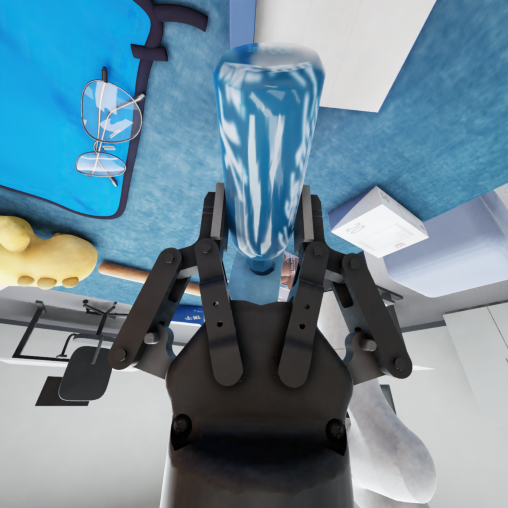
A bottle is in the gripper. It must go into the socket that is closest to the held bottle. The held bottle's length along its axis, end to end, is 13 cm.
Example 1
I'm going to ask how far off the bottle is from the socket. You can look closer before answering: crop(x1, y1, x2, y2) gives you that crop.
crop(200, 150, 330, 280)
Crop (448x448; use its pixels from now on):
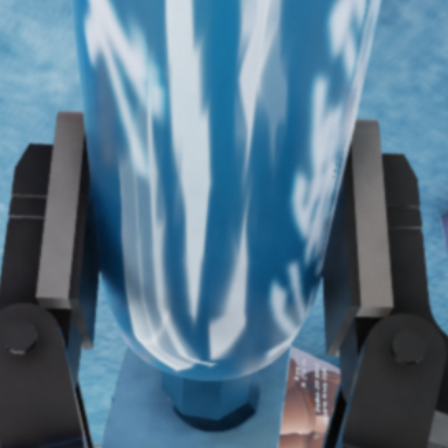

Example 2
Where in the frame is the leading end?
(206, 381)

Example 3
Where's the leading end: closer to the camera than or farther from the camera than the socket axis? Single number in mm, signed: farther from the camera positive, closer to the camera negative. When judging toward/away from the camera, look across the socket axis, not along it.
0

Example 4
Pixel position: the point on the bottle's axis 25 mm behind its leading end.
(210, 315)

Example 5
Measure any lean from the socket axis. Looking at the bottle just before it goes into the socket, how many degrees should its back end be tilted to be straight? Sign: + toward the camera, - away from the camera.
+4.8°

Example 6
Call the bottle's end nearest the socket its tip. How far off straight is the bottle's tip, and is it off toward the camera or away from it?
4.8°, toward the camera

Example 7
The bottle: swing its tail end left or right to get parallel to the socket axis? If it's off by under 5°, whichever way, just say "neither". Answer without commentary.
neither

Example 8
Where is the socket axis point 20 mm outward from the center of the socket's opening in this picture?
(218, 345)

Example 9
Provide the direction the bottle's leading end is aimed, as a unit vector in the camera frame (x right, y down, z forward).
[-0.01, 0.59, 0.81]

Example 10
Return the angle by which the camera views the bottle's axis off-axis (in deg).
34.2

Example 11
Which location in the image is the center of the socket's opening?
(215, 389)

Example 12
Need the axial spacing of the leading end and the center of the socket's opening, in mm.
4

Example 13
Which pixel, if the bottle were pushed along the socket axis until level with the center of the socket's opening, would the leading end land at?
(206, 389)

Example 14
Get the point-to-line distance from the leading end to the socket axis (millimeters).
2

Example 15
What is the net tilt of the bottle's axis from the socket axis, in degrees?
4.8
